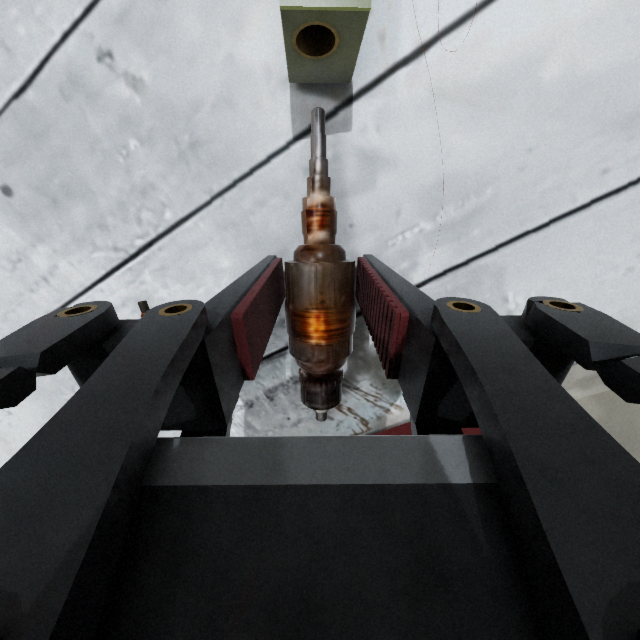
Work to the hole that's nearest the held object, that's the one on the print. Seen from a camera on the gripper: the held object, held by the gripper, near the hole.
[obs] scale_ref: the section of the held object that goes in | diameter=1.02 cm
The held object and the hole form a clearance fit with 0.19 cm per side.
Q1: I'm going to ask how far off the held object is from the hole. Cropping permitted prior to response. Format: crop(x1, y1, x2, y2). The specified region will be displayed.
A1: crop(190, 0, 420, 230)
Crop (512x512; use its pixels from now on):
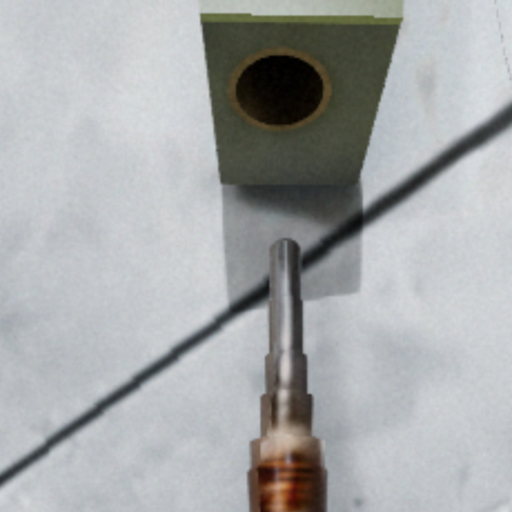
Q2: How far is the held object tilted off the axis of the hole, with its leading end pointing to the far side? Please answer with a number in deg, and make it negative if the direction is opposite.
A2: 1
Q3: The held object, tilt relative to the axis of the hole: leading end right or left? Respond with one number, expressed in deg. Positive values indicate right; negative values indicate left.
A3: 0
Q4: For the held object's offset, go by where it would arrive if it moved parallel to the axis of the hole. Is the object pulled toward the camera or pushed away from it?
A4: pushed
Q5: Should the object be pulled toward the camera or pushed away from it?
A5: pulled
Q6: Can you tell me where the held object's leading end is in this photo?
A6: (285, 245)
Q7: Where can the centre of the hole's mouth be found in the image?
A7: (279, 93)
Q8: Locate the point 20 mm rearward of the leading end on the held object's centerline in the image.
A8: (286, 371)
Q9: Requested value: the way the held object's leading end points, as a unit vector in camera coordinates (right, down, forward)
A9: [-0.01, -0.96, -0.30]
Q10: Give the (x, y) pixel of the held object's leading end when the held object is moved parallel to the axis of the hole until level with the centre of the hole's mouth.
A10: (282, 124)
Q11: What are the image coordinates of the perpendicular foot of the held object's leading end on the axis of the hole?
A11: (282, 224)
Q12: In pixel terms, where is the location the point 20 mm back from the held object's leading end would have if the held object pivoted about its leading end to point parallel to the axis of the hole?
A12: (287, 371)
